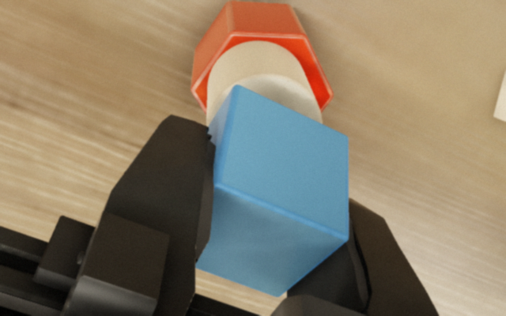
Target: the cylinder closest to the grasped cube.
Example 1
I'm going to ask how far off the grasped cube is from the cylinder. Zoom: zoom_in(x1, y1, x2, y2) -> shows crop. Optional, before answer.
zoom_in(110, 10, 390, 290)
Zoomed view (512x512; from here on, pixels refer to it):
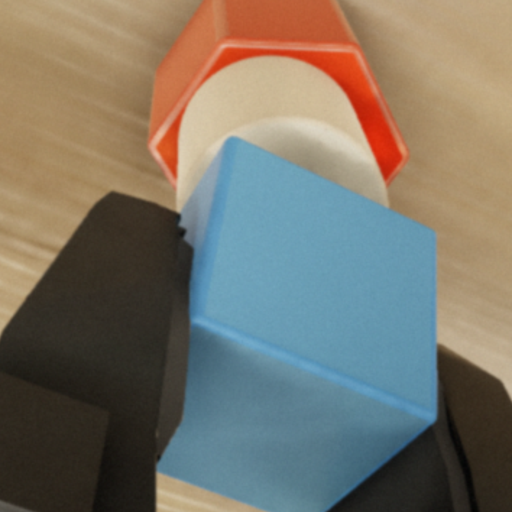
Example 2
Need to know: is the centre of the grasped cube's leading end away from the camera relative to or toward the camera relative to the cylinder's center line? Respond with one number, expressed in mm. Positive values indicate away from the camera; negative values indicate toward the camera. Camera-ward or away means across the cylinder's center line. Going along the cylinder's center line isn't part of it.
-0.2
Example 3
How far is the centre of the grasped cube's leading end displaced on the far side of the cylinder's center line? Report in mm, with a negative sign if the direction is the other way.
-0.2
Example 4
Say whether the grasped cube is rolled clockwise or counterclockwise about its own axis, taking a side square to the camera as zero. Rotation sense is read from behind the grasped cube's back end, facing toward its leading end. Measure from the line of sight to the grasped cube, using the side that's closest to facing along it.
clockwise
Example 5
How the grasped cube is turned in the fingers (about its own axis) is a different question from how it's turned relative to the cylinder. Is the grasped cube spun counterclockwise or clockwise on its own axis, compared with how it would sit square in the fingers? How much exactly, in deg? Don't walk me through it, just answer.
clockwise, 1 degree
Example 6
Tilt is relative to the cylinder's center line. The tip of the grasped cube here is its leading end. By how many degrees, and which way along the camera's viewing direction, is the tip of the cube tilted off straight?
17° toward the camera
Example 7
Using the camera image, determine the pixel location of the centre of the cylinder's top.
(283, 219)
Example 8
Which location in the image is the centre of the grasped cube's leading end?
(283, 250)
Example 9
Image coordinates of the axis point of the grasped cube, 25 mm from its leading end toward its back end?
(262, 410)
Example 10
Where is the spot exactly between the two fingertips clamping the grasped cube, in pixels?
(262, 330)
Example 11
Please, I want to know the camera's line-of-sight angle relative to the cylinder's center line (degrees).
26 degrees
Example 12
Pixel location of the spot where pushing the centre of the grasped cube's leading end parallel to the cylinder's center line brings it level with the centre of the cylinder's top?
(277, 219)
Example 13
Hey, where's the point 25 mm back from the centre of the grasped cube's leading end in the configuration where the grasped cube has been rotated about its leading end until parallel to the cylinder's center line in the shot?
(303, 356)
